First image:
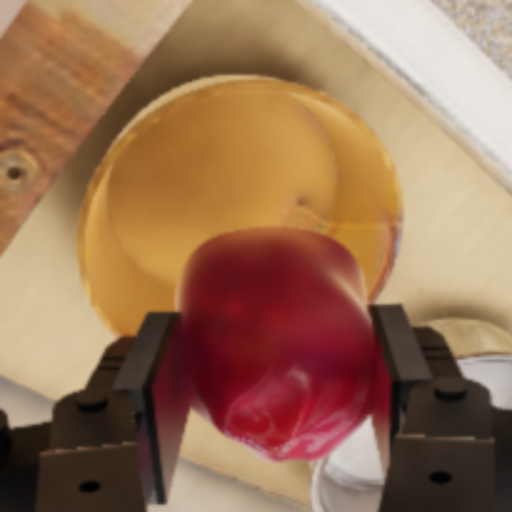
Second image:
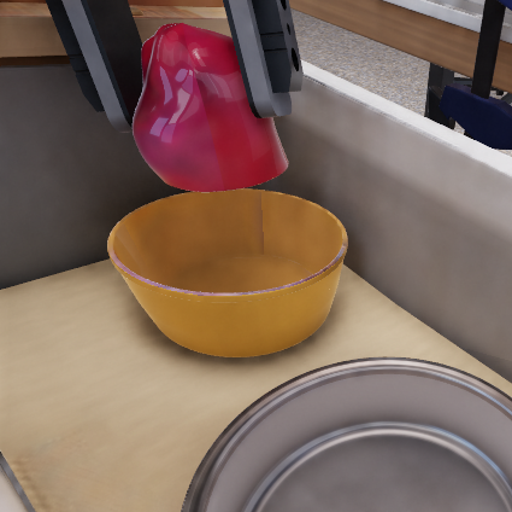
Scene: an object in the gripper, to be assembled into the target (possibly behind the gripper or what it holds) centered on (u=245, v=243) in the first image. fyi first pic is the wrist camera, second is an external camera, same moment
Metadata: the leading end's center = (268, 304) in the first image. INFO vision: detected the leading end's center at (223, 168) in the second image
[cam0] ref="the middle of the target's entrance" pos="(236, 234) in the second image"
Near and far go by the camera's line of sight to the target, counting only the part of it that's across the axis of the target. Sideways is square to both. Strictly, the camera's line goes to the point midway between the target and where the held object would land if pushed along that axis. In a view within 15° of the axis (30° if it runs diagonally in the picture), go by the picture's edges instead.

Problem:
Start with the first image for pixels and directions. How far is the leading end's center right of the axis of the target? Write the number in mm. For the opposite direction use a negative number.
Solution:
-1.0
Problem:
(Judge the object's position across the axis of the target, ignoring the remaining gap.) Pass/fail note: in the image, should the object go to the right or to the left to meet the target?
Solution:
To the right
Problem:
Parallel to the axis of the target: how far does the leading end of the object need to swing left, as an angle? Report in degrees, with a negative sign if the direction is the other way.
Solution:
5.5
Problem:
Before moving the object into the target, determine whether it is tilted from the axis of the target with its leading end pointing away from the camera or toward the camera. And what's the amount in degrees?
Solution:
away, 2.6°
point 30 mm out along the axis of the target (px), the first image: (275, 309)
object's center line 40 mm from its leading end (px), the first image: (298, 424)
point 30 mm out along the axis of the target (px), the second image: (225, 156)
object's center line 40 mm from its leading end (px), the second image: (190, 33)
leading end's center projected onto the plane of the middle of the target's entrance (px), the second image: (233, 236)
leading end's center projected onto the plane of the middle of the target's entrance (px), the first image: (243, 247)
